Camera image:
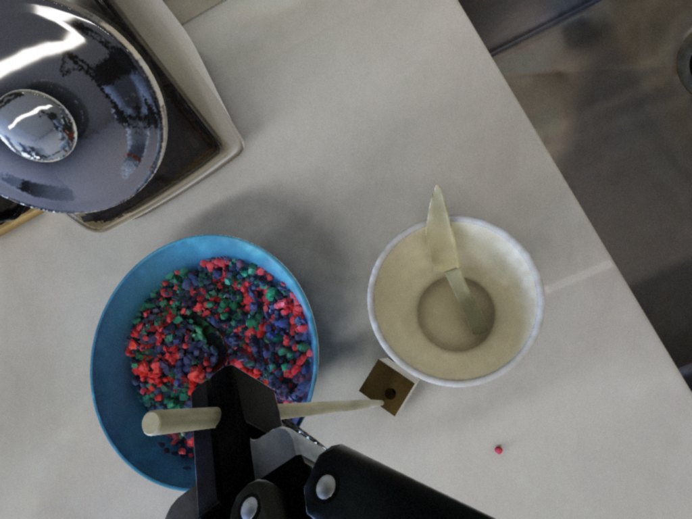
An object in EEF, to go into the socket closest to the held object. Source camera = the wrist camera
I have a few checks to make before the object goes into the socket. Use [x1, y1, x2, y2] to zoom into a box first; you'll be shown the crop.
[350, 350, 450, 450]
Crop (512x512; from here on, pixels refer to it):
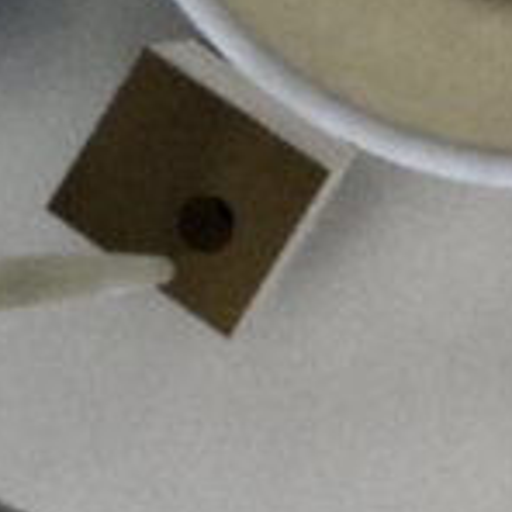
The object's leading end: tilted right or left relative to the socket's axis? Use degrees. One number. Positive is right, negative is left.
3
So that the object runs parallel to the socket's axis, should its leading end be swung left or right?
left
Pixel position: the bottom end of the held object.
(162, 269)
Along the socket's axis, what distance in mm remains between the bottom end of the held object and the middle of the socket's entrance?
Can't tell exactly when looking along the axis: roughly 0 to 29 mm. A look from the side would help.
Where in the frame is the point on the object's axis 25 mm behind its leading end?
(115, 273)
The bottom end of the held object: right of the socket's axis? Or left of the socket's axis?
left
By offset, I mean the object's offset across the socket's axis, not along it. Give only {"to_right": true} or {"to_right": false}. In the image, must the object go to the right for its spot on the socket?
{"to_right": true}
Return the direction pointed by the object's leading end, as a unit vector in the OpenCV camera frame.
[0.30, 0.27, 0.92]
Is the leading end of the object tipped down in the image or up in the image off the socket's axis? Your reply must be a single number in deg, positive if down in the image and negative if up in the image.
5
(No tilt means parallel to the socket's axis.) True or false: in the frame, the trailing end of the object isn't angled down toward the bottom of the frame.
True
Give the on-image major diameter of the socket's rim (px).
60
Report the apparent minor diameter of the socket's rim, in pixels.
56
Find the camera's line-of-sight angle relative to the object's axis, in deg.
13
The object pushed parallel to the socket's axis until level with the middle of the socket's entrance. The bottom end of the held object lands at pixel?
(166, 266)
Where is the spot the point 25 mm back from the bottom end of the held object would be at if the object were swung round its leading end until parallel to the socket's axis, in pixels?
(127, 293)
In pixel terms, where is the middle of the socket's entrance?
(206, 224)
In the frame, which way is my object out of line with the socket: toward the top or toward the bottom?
bottom
